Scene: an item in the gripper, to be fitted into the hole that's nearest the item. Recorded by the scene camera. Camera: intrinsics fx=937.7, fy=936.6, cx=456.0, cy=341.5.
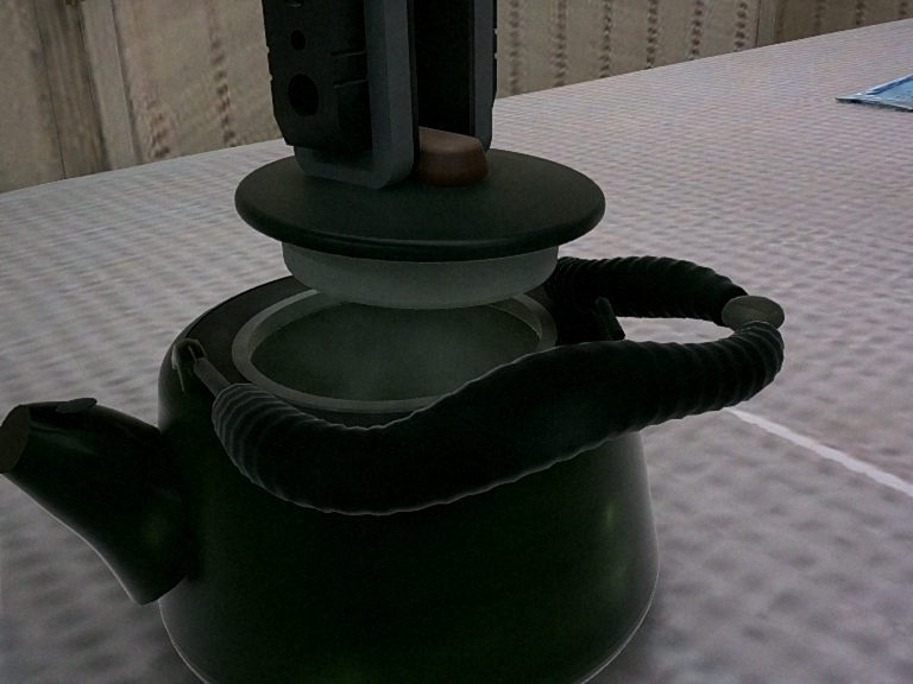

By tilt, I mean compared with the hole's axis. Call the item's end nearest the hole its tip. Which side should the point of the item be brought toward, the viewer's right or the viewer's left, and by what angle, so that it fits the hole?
The viewer's right, 4°

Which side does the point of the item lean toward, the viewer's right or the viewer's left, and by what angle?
The viewer's left, 4°

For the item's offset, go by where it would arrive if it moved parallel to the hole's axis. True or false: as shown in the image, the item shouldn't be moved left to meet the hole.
False

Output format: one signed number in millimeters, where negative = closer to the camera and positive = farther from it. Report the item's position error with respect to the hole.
-4.0
